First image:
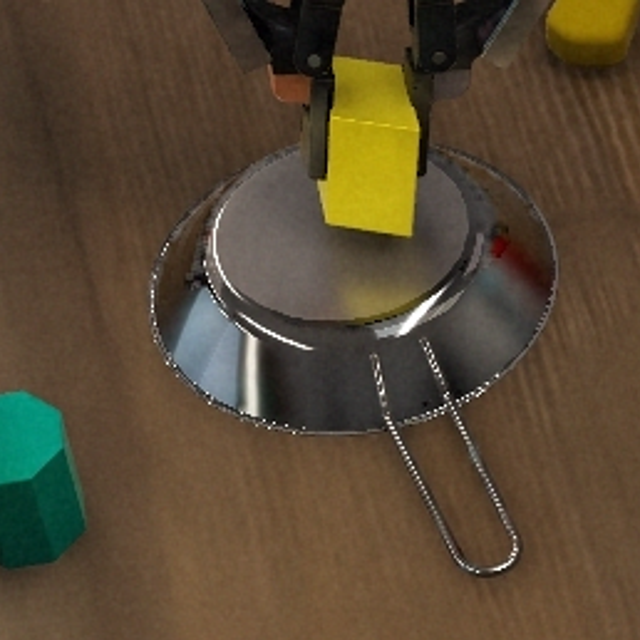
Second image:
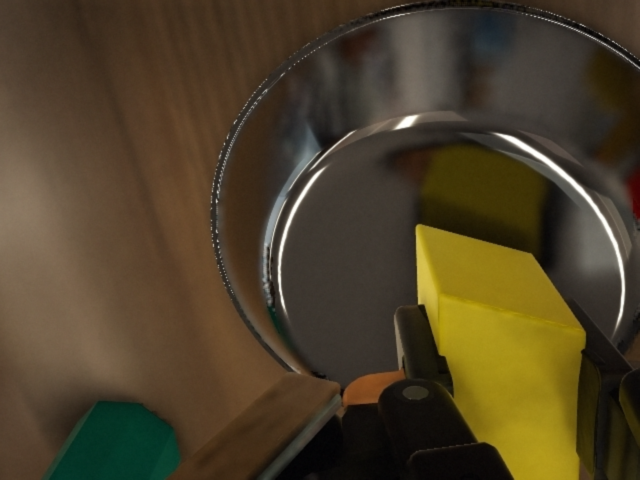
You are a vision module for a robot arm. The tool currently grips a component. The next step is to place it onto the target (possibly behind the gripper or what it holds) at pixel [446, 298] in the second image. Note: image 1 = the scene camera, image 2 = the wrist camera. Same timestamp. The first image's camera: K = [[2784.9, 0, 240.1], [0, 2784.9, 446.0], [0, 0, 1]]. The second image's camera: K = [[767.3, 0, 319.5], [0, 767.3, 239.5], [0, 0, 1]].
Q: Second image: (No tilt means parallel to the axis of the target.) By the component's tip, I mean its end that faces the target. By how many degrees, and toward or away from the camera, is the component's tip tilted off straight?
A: 11 degrees, away from the camera.

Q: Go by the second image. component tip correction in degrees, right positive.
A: 10

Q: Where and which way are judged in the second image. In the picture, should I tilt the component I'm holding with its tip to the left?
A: No

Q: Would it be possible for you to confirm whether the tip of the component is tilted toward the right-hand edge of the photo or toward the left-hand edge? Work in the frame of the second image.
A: It is tilted toward the left-hand edge.

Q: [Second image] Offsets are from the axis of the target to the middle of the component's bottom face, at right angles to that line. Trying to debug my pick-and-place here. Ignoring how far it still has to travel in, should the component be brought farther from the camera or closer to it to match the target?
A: Farther

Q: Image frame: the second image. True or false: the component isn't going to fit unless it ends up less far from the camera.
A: False

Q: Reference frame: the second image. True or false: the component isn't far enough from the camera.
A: True

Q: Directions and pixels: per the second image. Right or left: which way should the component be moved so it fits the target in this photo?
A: left
